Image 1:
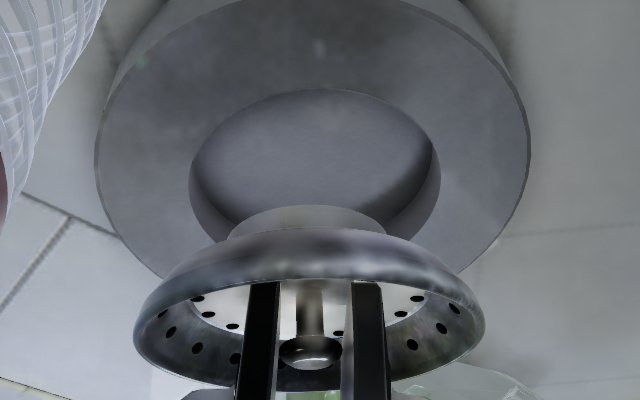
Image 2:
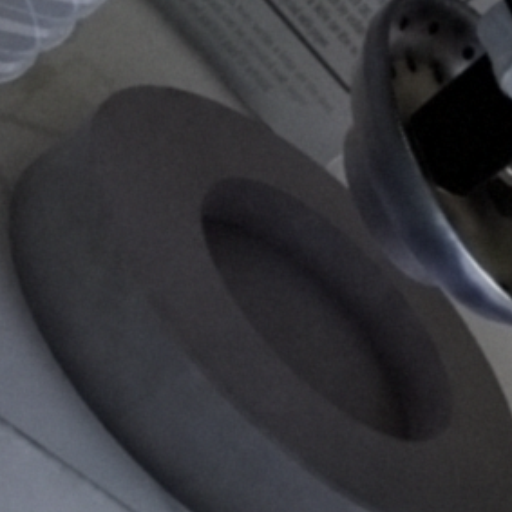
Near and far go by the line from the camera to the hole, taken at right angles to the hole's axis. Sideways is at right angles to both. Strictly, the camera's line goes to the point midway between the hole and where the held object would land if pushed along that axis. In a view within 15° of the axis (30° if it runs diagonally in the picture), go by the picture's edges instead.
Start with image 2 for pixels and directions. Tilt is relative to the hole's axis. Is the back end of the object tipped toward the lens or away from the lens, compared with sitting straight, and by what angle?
Toward the lens, 9°
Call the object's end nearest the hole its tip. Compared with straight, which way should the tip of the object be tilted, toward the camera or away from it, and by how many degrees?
Toward the camera, 9°
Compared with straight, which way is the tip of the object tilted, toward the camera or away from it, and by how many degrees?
Away from the camera, 9°
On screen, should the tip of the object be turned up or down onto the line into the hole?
down
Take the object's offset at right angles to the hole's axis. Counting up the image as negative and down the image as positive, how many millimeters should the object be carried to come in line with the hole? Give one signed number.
+9 mm
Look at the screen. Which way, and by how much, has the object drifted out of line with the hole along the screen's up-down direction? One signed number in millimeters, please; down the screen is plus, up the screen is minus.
-9 mm
